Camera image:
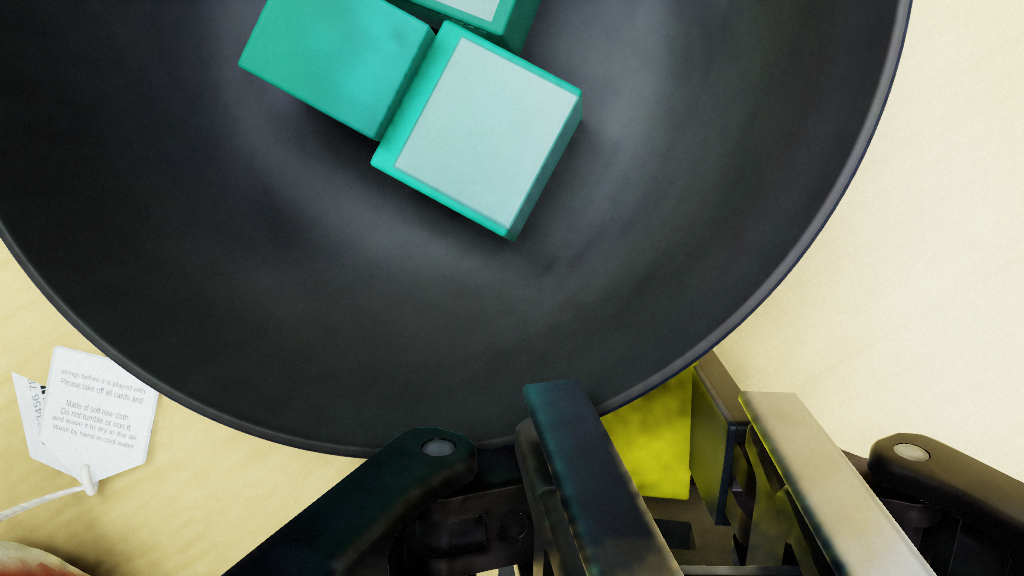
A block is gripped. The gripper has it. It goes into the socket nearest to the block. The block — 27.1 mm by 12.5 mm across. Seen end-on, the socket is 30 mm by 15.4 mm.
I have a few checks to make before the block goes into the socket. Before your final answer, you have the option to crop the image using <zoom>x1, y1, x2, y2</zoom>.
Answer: <zoom>510, 266, 820, 576</zoom>
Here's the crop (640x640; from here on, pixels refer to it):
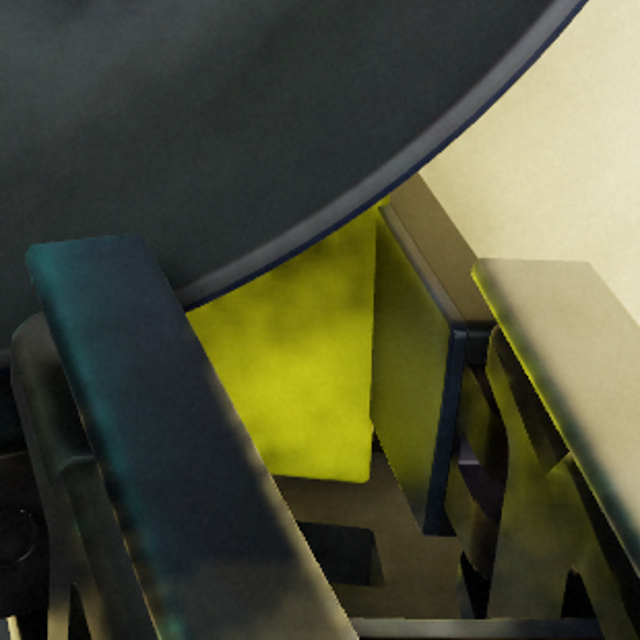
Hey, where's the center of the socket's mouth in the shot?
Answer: (231, 541)
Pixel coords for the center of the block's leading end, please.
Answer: (235, 452)
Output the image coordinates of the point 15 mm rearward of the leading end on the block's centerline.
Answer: (244, 315)
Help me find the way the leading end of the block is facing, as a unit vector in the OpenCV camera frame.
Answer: [-0.05, 0.99, 0.10]
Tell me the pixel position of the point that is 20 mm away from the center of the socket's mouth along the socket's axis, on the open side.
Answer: (243, 352)
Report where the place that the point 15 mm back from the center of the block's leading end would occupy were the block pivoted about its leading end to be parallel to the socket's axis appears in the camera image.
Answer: (244, 314)
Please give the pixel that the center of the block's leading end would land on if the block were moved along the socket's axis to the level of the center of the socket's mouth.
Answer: (231, 519)
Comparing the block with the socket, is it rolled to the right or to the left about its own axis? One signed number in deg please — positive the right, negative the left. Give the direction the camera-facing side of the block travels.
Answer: 0
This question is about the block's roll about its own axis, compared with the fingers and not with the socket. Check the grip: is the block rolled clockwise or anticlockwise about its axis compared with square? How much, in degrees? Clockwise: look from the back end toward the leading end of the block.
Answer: clockwise, 10 degrees
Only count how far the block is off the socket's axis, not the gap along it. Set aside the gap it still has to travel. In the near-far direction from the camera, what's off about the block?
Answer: It's too far from the camera.
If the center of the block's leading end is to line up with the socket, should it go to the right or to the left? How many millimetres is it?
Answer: 0 mm
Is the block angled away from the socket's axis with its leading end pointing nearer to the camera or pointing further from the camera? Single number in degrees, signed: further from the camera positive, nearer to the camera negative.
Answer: 1
